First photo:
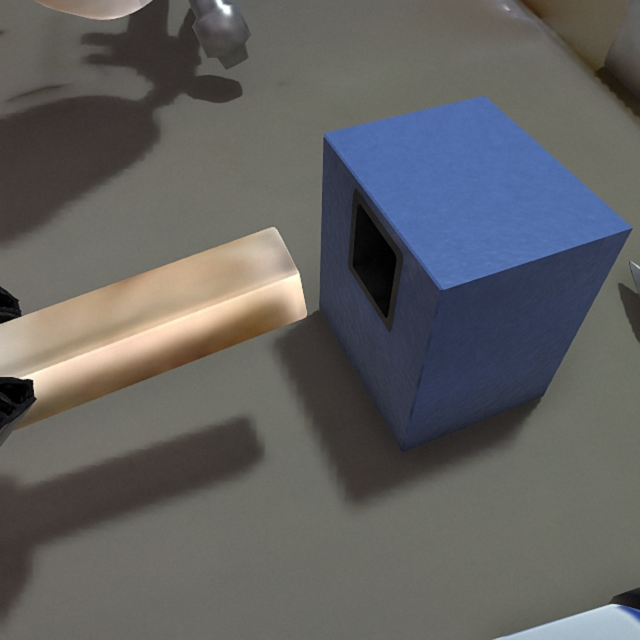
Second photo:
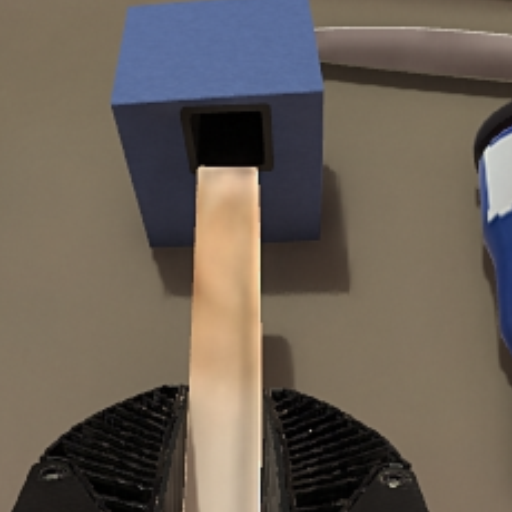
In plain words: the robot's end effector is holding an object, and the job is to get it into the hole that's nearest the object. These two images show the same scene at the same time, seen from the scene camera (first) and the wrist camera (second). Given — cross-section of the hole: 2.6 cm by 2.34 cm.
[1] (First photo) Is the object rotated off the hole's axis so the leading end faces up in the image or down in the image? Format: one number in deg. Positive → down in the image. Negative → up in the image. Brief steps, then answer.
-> Leading end at (292, 271)
50 mm back along its center line: (108, 342)
If it were straight, that would be at (100, 328)
The difference has a component of 15.4 px down in the image
At about 4.07 px/mm, that's 15.4 / 4.07 = 3.8 mm
Its tail end leans asin(3.8 / 50) = 4° that way, so its leading end points up in the image
Answer: -4
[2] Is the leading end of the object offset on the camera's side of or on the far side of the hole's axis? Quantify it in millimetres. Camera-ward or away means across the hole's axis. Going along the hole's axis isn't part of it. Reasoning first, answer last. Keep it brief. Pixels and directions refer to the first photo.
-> The first photo: leading end at (292, 271), hole at (372, 261)
The second photo: leading end at (228, 183), hole at (228, 140)
Let g be the gap along the axis, d the offset away from the first photo's camera, and s the offset downward in the first photo
s ≈ -3.6 mm
In the first photo it looks 20.9 mm out along the axis: 0.93 g + 0.37 d = 20.9
In the second photo it looks 0.1 mm across the axis (right is positive): -0.61 d + 0.8 s = 0.1
Solving: g = 24.4 mm, d = -4.9 mm
Answer: 4.9 mm to the camera's side
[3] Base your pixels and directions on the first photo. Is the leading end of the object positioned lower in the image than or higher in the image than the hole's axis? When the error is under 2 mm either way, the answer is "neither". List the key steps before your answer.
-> Leading end at (292, 271), hole at (372, 261)
Gap along the axis ≈ 24.5 mm
Pushed straight in, it lands at (375, 247)
Its miss has a component of 13.0 px up in the image
Scale that way ≈ 3.61 px/mm
Offset = 13.0 / 3.61 = 3.6 mm
Answer: higher
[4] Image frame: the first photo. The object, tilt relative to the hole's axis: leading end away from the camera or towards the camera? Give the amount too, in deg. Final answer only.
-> 7 degrees towards
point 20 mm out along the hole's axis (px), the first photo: (307, 281)
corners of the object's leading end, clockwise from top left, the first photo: (275, 224), (300, 271), (308, 317), (285, 271)
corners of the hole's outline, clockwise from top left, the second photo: (188, 114), (261, 109), (265, 165), (198, 169)
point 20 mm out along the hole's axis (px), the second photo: (228, 185)
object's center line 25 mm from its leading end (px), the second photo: (227, 257)
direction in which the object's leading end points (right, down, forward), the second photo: [0.05, -0.83, 0.56]
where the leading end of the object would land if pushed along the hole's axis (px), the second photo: (228, 127)
